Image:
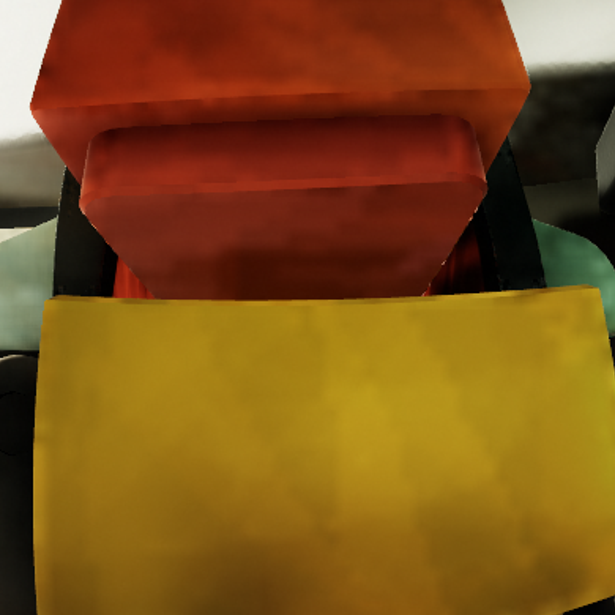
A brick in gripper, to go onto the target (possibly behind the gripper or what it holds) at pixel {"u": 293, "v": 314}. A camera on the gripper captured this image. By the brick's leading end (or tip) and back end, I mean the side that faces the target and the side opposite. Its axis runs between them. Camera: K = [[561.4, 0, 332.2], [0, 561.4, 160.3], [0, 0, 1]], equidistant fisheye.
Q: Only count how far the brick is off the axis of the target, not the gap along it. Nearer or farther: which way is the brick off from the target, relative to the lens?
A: Farther

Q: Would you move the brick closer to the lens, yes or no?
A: Yes

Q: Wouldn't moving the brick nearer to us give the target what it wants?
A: Yes
